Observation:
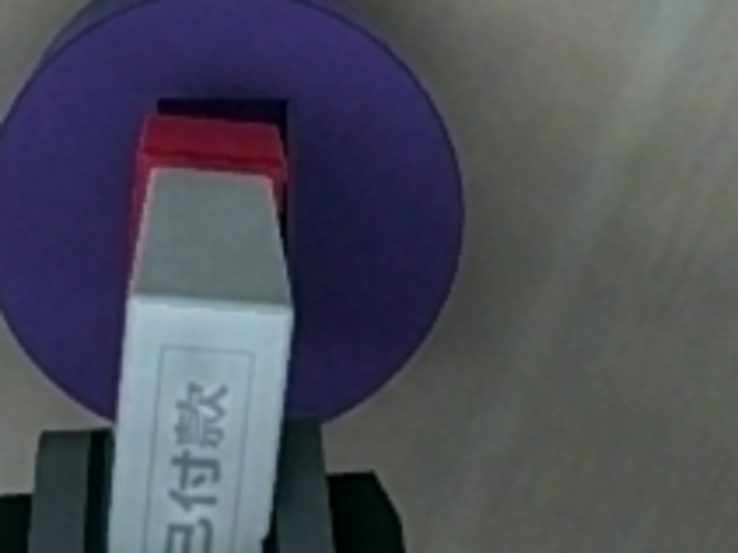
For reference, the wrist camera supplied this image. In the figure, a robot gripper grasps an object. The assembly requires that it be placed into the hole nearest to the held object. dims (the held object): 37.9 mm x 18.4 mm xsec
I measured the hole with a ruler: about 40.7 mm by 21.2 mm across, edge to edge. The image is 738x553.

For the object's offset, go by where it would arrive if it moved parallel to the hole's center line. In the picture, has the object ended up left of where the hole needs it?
Yes
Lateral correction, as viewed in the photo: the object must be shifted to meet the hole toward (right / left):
Right
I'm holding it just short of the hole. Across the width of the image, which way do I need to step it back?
To the right.
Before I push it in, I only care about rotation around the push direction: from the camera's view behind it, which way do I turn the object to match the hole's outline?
Counterclockwise
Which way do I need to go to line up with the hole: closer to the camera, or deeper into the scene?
Deeper into the scene.
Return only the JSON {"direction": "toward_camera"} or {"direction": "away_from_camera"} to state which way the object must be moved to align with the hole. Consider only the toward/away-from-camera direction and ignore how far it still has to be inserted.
{"direction": "away_from_camera"}
